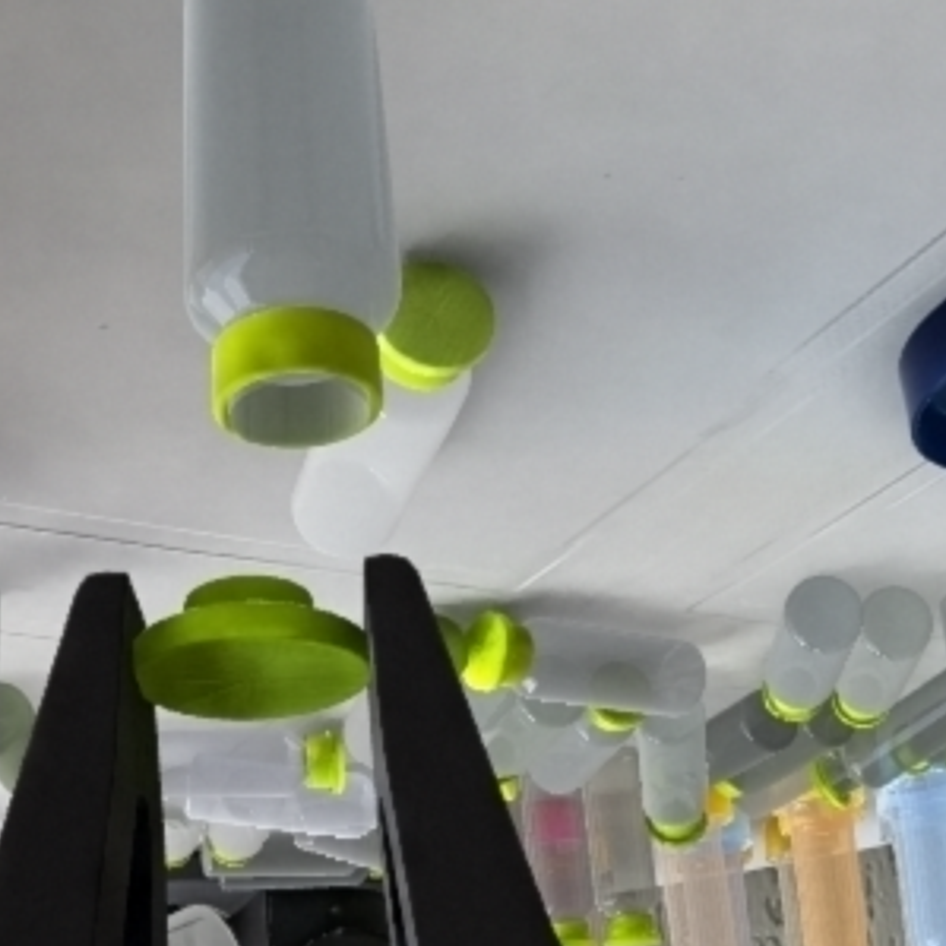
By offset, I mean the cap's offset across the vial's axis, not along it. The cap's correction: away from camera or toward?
Away from the camera.

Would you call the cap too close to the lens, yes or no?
Yes

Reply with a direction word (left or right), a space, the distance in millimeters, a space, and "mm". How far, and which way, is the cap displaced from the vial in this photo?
left 4.6 mm

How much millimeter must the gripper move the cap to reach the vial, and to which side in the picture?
4.6 mm to the right
